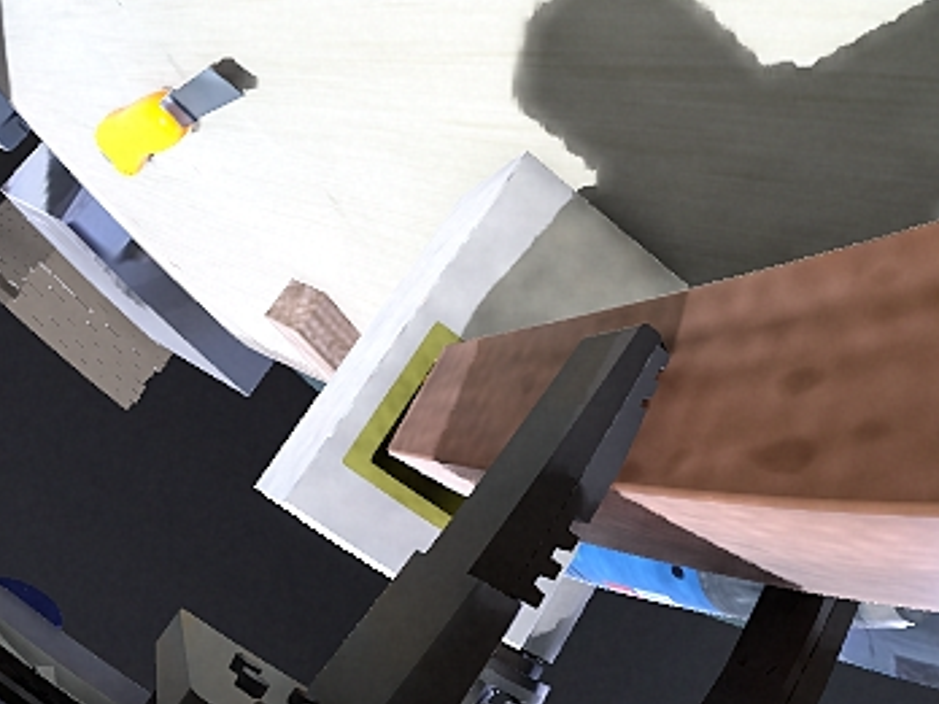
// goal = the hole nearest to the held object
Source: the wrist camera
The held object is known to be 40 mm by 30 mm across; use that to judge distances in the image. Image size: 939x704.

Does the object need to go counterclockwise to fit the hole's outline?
No
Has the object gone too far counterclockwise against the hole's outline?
Yes
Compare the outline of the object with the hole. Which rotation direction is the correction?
Clockwise
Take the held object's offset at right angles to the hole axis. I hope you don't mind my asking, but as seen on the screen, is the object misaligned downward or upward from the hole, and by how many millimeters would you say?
Upward, 4.1 mm
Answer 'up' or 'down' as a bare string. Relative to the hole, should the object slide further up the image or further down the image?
down
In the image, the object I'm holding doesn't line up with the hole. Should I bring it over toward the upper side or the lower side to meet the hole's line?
lower
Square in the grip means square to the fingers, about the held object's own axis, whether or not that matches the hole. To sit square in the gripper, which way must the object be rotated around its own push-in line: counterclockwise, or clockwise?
It must be rotated clockwise, by 6 degrees.
